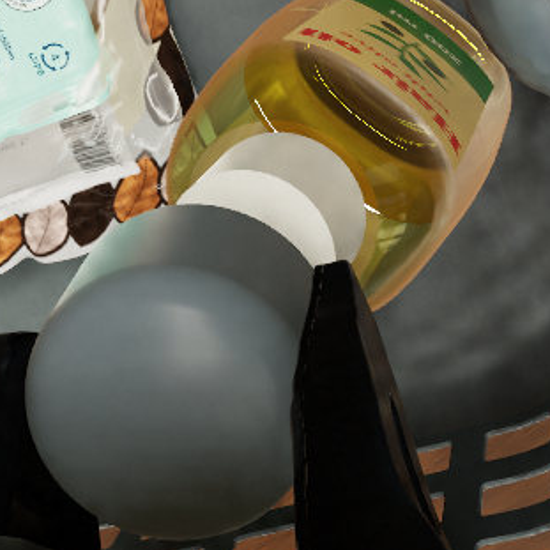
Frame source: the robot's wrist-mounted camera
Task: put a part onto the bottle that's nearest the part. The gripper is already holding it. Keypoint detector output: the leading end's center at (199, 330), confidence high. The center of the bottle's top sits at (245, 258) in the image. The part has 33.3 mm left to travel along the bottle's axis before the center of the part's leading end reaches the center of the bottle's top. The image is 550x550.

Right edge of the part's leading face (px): (334, 336)
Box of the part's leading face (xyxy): [68, 203, 333, 450]
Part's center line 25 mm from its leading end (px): (161, 428)
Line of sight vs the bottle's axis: 26°
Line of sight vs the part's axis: 26°
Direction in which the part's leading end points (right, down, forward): [0.11, -0.27, 0.96]
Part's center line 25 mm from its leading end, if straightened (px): (126, 421)
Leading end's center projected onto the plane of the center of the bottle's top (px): (268, 245)
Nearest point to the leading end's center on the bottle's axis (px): (172, 346)

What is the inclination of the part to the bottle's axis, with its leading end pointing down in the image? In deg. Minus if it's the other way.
-1

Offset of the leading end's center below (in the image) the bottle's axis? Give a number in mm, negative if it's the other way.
-3

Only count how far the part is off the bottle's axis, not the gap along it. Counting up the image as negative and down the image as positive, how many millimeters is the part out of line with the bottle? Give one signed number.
-3 mm

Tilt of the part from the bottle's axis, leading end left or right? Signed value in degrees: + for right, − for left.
-9

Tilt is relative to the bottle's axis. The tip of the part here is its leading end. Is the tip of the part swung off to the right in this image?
No.

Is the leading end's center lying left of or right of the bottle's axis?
Right

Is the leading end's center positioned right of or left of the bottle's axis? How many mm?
Right, 4 mm
